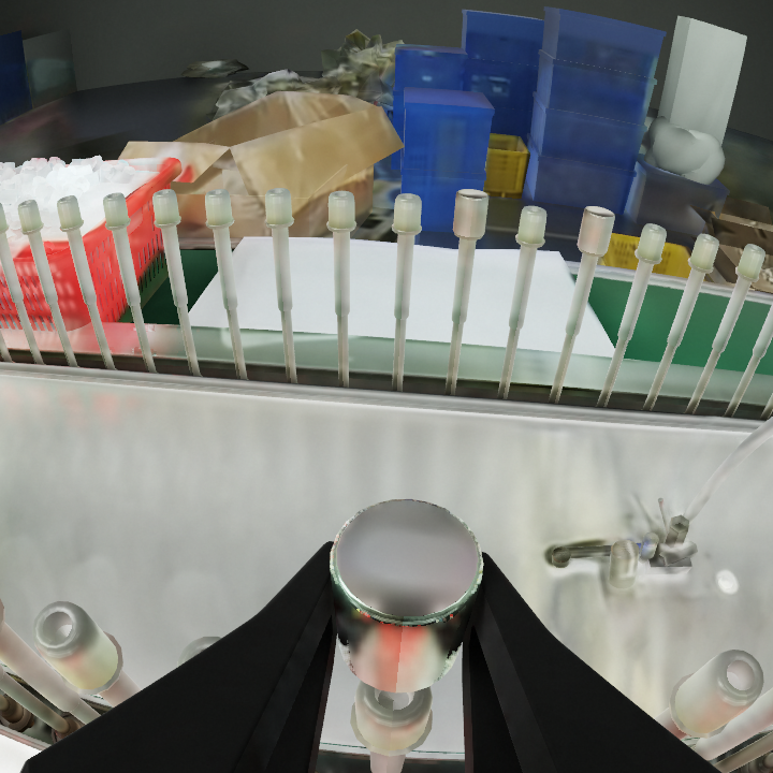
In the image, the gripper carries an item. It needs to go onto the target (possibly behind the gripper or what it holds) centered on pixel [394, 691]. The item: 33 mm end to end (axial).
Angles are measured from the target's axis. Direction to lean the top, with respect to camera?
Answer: Toward the camera.
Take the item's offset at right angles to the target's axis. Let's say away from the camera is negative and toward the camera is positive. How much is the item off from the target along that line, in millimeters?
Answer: -2.2 mm
